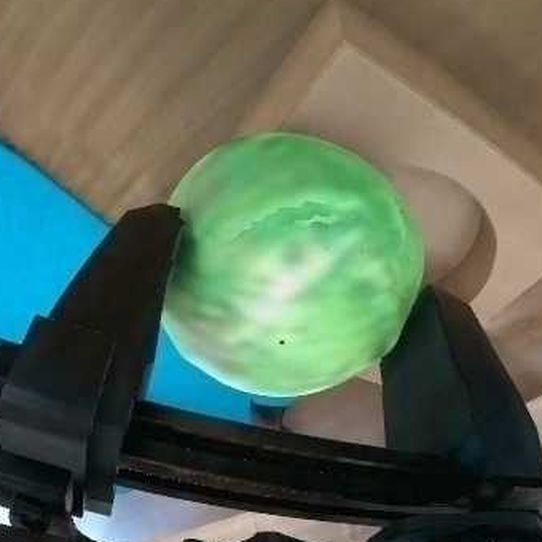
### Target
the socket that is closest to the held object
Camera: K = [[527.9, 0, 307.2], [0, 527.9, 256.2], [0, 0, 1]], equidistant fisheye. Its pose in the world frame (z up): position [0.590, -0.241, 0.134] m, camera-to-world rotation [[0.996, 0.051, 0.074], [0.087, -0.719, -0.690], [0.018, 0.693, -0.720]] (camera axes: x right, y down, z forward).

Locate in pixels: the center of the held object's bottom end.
(284, 261)

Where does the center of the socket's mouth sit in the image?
(382, 267)

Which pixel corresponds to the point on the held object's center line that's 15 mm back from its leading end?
(284, 303)

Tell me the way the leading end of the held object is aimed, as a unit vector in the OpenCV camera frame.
[-0.04, -0.57, 0.82]

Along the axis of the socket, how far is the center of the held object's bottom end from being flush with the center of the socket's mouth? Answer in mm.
11 mm

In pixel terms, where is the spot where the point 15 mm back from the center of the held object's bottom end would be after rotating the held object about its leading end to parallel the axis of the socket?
(283, 311)

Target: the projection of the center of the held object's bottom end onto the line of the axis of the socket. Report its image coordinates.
(388, 299)

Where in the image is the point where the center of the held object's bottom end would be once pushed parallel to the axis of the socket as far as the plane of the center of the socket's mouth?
(285, 229)

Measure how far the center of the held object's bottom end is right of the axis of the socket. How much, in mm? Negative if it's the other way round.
-24

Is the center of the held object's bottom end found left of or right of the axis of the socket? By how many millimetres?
24 mm left

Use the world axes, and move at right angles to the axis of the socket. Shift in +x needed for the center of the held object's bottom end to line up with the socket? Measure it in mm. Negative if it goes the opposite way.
27

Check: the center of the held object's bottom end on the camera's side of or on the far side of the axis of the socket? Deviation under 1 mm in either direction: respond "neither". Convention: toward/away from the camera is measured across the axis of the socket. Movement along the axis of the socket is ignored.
Camera's side

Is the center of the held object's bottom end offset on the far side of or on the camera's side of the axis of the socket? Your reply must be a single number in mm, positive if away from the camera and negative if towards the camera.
-16

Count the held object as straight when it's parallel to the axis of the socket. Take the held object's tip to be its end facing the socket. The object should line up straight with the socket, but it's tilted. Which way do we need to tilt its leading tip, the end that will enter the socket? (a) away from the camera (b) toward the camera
b

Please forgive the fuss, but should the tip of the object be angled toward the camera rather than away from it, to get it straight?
Yes

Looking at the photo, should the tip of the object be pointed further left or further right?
It should be pointed further right.

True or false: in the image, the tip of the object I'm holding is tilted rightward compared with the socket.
False

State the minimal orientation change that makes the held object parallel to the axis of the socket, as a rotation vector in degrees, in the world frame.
[9, 0, 0]

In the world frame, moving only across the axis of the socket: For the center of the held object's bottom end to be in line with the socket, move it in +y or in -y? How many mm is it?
11 mm -y

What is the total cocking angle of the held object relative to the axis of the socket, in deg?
9
